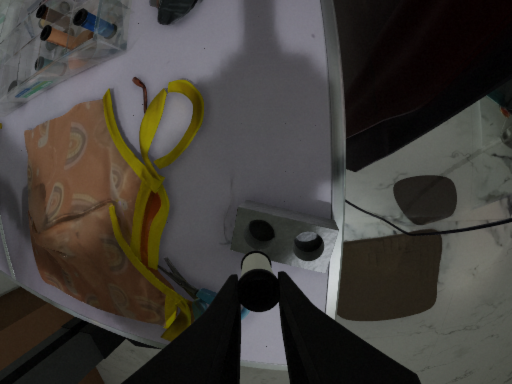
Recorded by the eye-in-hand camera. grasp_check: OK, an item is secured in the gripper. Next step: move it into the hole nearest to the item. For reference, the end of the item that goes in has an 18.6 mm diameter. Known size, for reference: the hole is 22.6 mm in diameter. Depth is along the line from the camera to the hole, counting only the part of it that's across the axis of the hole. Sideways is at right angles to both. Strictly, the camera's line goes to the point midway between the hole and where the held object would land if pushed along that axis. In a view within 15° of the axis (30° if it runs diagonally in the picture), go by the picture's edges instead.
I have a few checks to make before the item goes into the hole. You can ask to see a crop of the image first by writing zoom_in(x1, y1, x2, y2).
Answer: zoom_in(170, 180, 360, 370)
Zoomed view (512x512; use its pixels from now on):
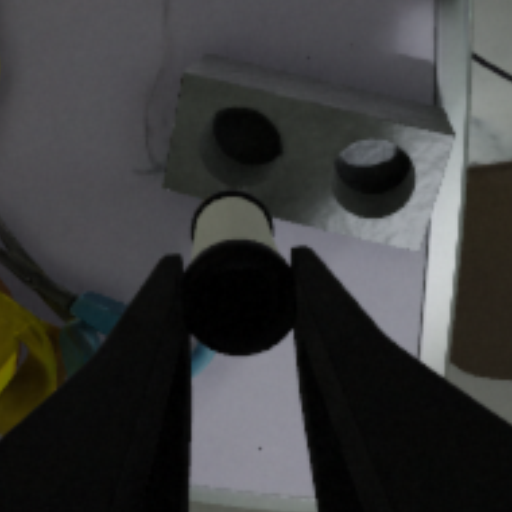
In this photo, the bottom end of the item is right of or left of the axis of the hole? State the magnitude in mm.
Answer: Right, 7.6 mm
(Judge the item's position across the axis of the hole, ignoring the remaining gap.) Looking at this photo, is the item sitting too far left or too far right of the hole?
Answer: It's sitting too far right.
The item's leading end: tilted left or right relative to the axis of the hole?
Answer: Left
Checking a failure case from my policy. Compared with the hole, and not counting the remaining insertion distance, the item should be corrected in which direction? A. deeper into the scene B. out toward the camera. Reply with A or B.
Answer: B
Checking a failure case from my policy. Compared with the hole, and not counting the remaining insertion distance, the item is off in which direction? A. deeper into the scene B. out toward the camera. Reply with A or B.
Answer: A
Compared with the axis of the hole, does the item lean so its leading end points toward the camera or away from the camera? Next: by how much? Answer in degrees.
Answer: Away, 16°
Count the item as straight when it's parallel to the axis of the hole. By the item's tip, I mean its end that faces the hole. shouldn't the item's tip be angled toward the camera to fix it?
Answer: yes
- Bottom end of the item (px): (232, 227)
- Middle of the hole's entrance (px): (239, 147)
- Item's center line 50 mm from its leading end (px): (230, 294)
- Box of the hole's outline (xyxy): [198, 106, 282, 187]
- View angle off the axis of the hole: 21°
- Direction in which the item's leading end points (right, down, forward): [0.01, 0.07, 1.00]
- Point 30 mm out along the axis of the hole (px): (214, 188)
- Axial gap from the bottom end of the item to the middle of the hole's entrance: 27.7 mm
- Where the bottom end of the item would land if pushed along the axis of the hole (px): (252, 185)
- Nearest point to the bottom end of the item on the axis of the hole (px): (217, 185)
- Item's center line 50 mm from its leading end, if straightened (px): (172, 349)
